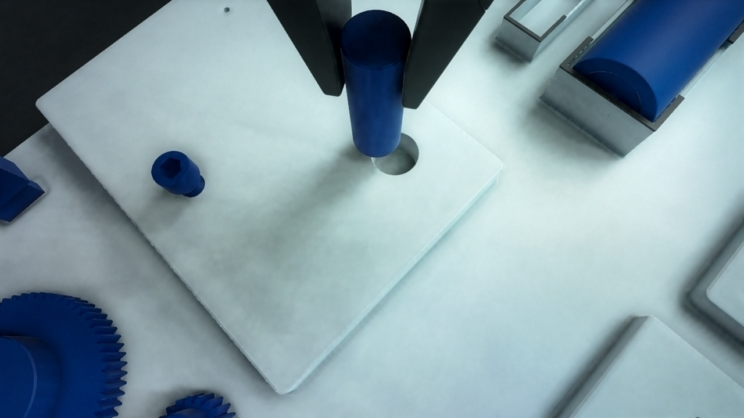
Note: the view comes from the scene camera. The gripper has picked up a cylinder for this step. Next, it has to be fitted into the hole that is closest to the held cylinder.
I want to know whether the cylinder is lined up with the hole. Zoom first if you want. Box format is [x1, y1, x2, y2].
[310, 0, 560, 250]
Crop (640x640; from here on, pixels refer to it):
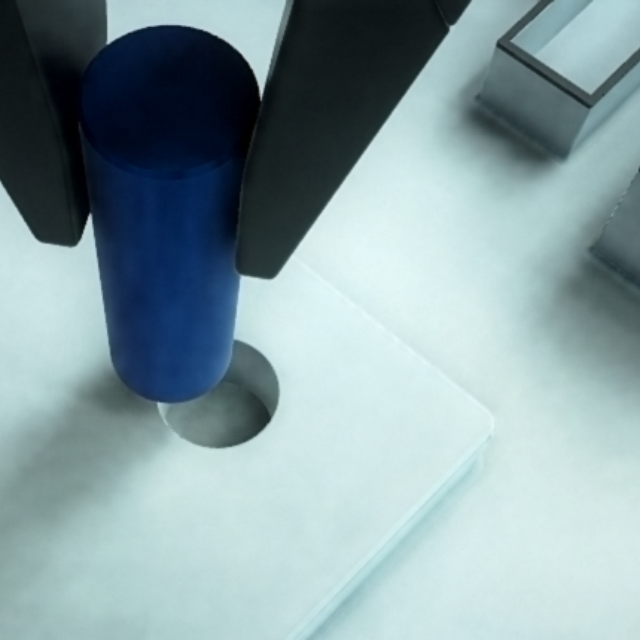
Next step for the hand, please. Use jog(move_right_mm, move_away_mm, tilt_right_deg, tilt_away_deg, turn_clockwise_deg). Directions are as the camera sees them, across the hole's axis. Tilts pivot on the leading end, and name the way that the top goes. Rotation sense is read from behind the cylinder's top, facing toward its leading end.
jog(6.0, -2.7, -2, 2, 0)
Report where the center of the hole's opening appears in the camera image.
x=217, y=391
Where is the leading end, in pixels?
x=171, y=348
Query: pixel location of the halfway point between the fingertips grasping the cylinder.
x=181, y=228
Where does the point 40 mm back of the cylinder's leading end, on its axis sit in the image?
x=169, y=161
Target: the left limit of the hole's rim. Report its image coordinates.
x=156, y=394
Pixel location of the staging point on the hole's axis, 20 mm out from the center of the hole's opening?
x=217, y=317
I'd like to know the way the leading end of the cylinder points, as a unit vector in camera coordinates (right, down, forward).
[0.02, 0.28, 0.96]
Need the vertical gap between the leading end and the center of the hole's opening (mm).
8.0 mm
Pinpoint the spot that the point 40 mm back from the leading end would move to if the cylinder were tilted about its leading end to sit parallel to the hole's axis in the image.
x=153, y=147
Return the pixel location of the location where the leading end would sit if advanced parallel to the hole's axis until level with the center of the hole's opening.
x=173, y=376
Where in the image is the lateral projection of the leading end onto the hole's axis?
x=217, y=364
